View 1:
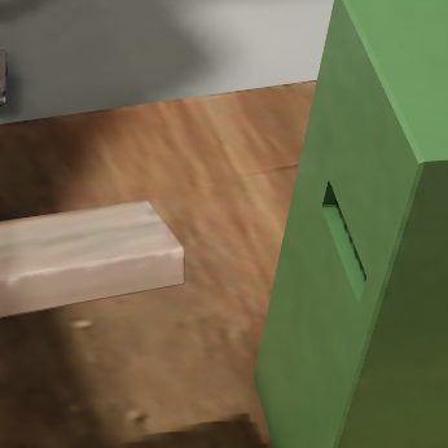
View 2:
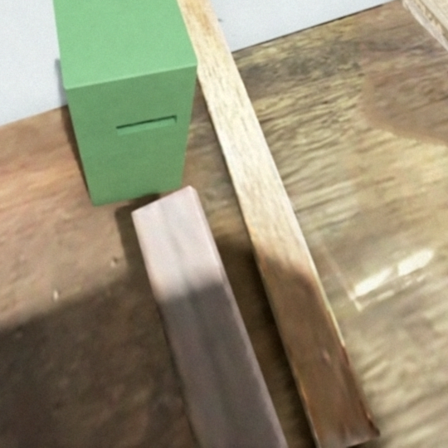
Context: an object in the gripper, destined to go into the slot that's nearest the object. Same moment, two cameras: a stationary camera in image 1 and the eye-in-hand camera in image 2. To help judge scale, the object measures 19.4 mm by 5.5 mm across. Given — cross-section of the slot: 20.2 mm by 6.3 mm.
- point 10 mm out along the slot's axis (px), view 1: (278, 247)
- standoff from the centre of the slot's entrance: 26.1 mm
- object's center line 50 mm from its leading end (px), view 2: (228, 409)
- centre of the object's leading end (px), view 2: (163, 200)
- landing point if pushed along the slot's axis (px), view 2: (144, 121)
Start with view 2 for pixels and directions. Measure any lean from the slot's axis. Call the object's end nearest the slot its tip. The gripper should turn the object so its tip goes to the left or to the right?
So the tip goes to the right.
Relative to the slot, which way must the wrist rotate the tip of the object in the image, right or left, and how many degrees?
Right, 4 degrees
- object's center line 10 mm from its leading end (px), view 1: (93, 252)
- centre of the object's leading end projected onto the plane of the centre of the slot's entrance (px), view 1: (345, 223)
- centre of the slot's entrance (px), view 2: (146, 125)
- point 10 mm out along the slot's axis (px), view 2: (153, 153)
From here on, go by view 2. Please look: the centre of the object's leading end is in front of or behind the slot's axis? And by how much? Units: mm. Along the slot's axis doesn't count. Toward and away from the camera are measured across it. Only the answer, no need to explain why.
in front, 3.0 mm
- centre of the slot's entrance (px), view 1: (343, 240)
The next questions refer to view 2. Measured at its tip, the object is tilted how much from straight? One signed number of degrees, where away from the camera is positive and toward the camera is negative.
-2°
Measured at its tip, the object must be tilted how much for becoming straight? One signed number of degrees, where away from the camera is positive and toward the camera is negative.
+2°
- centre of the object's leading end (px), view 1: (167, 240)
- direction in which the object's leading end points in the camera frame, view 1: [0.87, -0.13, 0.48]
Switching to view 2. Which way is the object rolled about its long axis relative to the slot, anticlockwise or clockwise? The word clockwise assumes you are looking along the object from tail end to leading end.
anticlockwise
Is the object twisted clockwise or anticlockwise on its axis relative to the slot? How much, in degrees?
anticlockwise, 25 degrees
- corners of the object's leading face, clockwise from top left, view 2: (130, 212), (189, 184), (195, 188), (138, 215)
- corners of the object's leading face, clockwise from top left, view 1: (148, 198), (185, 247), (187, 285), (150, 233)
